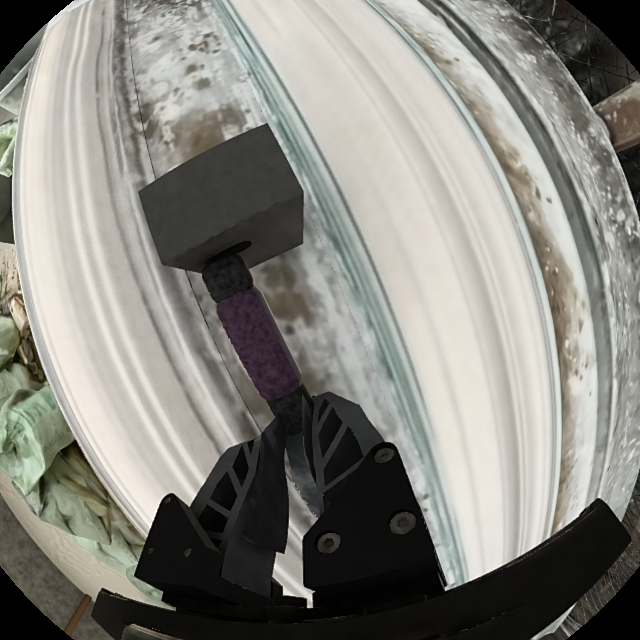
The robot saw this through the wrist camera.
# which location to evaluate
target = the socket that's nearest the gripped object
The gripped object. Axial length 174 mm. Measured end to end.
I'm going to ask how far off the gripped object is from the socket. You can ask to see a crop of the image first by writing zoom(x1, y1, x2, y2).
zoom(140, 200, 340, 400)
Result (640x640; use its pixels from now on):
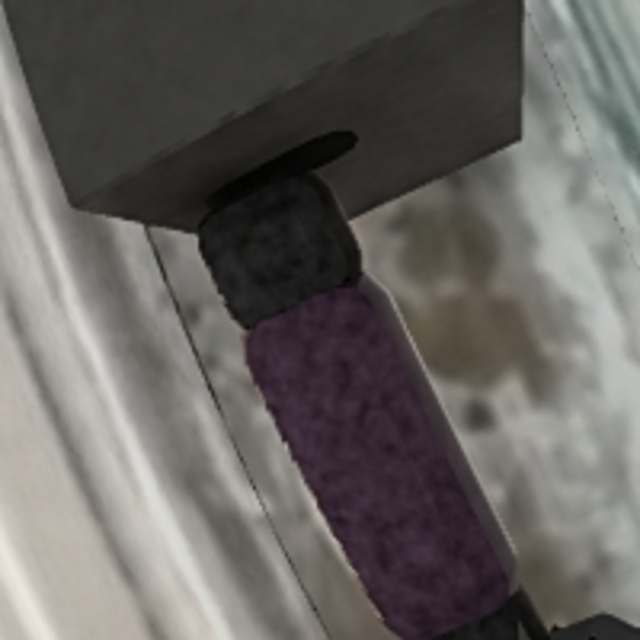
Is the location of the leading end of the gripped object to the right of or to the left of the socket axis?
left
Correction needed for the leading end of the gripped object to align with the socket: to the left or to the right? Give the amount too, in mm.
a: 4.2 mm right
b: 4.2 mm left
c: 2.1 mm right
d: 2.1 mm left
a
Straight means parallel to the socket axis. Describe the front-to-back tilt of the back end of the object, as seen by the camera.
Leaning away from the camera
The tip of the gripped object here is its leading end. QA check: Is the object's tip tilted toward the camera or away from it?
The tip is tilted 7° toward the camera.
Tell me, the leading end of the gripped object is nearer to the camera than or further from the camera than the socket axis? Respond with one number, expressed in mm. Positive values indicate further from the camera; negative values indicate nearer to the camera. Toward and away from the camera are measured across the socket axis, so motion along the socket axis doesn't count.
-1.8
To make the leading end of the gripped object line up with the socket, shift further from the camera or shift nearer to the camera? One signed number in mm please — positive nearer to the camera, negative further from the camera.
-1.8
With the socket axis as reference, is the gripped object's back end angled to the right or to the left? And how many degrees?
0°
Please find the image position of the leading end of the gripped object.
(252, 188)
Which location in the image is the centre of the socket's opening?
(282, 171)
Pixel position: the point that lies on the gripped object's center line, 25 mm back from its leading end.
(336, 370)
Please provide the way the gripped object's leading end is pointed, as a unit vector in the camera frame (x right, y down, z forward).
[-0.40, -0.89, -0.22]
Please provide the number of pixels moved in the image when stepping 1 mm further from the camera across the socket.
2.0
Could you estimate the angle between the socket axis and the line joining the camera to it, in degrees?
75
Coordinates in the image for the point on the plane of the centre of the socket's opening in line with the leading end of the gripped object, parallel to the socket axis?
(249, 182)
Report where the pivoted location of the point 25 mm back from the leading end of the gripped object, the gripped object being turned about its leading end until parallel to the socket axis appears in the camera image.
(335, 372)
